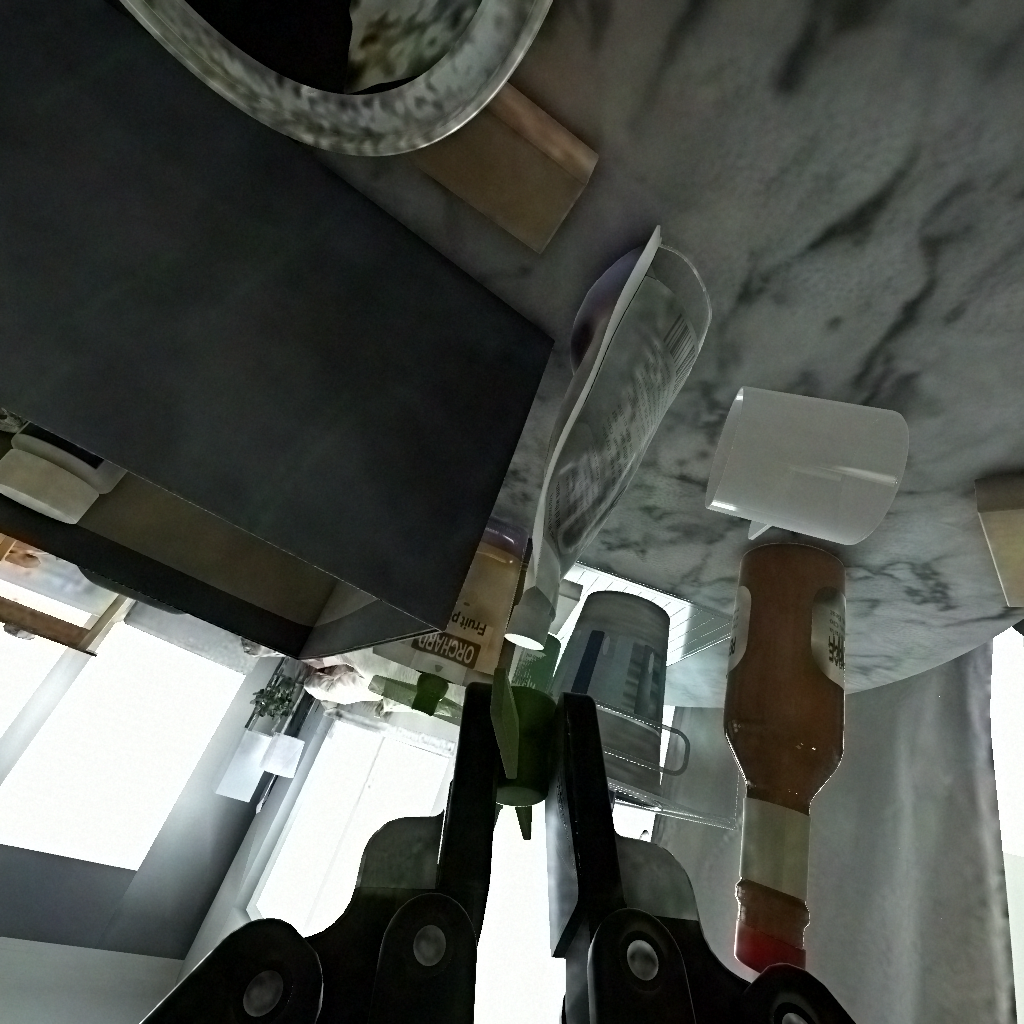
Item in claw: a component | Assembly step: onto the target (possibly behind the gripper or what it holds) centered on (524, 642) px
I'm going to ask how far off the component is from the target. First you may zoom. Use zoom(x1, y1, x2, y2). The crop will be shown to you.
zoom(390, 610, 640, 860)
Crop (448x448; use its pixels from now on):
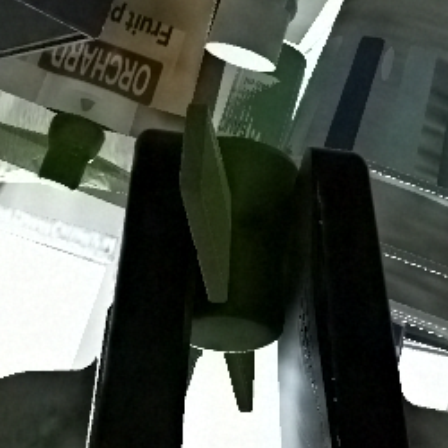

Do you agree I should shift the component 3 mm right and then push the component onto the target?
No. That move goes the wrong way. Tilt the component's rear end 13° left and 20° away from the camera, pivoting on its leading end. Shift the component 3 mm left. Then guide it straight on.

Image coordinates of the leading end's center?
[230, 160]

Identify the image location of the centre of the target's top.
[240, 57]

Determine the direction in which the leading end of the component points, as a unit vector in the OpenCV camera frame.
[0.05, -0.68, 0.74]

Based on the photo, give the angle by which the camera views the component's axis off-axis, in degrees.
62

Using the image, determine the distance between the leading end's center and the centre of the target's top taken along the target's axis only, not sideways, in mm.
13

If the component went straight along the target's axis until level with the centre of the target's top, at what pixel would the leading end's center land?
[260, 64]

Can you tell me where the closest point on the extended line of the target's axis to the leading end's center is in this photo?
[209, 153]
